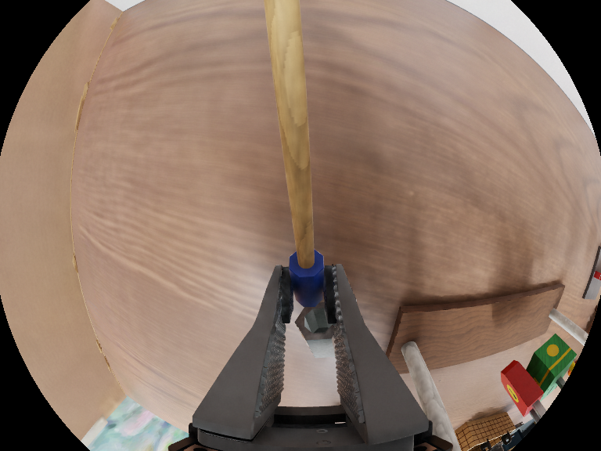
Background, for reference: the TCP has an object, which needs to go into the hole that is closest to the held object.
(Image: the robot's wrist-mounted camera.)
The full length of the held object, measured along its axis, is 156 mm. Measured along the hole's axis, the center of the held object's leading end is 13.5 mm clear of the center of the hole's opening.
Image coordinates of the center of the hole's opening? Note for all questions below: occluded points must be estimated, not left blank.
(318, 320)

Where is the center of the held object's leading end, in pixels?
(309, 295)

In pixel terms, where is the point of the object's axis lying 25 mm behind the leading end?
(307, 274)

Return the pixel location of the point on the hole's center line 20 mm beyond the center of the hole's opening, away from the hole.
(313, 305)

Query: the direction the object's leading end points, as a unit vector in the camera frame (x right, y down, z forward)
[0.07, 0.67, 0.74]

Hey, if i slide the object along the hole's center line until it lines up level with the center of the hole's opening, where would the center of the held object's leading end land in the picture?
(312, 306)

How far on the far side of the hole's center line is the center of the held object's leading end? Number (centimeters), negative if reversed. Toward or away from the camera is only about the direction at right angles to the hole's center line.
1.07

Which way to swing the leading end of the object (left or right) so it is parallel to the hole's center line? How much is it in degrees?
4.7° right

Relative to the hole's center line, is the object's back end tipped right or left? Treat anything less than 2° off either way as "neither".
Right

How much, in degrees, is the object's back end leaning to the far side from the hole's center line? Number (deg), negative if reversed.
-8.7

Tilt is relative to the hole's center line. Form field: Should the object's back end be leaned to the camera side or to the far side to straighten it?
The back end should be leaned 8.7° to the far side.
